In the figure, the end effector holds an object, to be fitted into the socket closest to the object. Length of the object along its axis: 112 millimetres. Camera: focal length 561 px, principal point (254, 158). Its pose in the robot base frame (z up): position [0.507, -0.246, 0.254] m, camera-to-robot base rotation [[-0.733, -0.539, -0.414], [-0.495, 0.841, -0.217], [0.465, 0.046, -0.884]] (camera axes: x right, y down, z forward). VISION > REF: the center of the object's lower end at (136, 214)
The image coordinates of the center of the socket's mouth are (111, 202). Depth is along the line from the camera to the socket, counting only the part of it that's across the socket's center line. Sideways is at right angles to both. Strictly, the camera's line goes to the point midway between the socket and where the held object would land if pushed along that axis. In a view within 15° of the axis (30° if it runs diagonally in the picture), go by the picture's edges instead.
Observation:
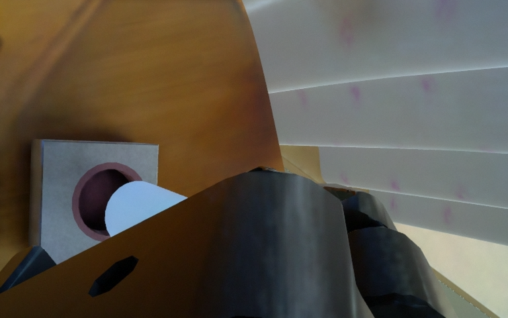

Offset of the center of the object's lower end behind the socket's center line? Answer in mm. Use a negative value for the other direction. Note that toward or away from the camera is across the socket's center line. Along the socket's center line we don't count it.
5
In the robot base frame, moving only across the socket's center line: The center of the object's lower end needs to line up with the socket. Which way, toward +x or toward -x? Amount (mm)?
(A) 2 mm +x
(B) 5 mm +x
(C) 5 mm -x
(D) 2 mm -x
B
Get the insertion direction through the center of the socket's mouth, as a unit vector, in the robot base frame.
[0.00, 0.00, -1.00]
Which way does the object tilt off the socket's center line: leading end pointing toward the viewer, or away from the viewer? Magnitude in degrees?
toward, 1°
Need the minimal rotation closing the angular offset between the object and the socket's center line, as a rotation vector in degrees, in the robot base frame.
[1, 1, 0]
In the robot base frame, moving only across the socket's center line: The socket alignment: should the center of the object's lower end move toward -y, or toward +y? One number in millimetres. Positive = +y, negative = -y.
0
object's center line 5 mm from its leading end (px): (140, 216)
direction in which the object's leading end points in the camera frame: [-0.47, -0.08, 0.88]
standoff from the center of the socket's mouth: 21 mm
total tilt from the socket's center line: 2°
